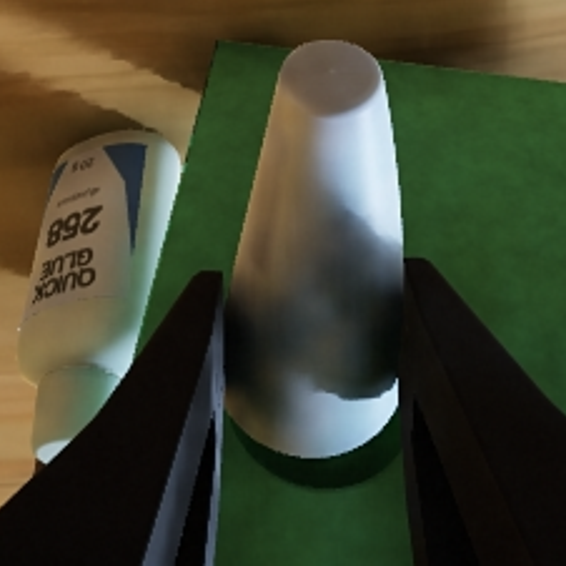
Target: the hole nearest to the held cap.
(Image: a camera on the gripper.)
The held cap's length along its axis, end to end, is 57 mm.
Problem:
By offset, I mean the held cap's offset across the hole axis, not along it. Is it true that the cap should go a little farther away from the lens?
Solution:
Yes
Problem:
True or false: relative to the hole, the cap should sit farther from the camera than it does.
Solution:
True
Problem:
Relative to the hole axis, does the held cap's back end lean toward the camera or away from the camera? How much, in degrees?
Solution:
0 degrees
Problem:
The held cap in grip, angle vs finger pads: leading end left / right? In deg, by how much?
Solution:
left, 1 degree
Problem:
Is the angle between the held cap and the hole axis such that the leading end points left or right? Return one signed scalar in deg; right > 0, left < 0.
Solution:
0
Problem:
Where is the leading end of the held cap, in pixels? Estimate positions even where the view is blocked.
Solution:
[307, 368]
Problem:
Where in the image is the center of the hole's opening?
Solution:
[320, 392]
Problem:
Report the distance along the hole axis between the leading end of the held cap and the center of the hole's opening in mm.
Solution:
30 mm
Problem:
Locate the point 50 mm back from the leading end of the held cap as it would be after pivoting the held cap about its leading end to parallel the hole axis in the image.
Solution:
[330, 118]
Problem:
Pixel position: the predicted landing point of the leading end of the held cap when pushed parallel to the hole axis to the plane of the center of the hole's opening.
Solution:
[299, 460]
